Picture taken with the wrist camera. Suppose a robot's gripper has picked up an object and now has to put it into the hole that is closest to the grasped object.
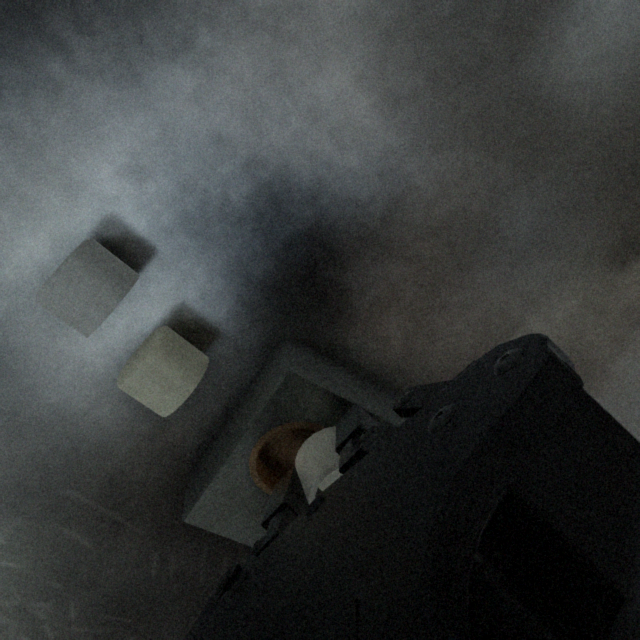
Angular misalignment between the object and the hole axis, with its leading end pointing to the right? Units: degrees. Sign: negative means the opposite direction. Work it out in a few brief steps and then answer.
Leading end at (330, 455)
10 mm back along its center line: (342, 481)
If it were straight, that would be at (336, 482)
The difference has a component of 5.8 px to the right
At about 4.26 px/mm, that's 5.8 / 4.26 = 1.4 mm
Its back end leans asin(1.4 / 10) = 8° that way, so its leading end points to the left
Answer: -8

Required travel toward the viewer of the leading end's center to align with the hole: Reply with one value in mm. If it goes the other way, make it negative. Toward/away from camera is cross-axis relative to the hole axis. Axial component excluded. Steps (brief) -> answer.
Leading end at (330, 455), hole at (297, 462)
Gap along the axis ≈ 3.2 mm
Pushed straight in, it lands at (328, 447)
Its miss has a component of 7.3 px toward the viewer
Scale that way ≈ 3.11 px/mm
Offset = 7.3 / 3.11 = 2.3 mm
Answer: -2.3
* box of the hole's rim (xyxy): [256, 427, 337, 494]
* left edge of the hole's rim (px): (256, 471)
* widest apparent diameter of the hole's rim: 82 px
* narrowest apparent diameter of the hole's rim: 66 px
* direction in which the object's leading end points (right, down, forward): [-0.27, -0.36, 0.89]
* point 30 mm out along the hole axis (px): (311, 556)
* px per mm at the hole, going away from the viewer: 3.1
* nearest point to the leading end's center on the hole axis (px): (298, 470)
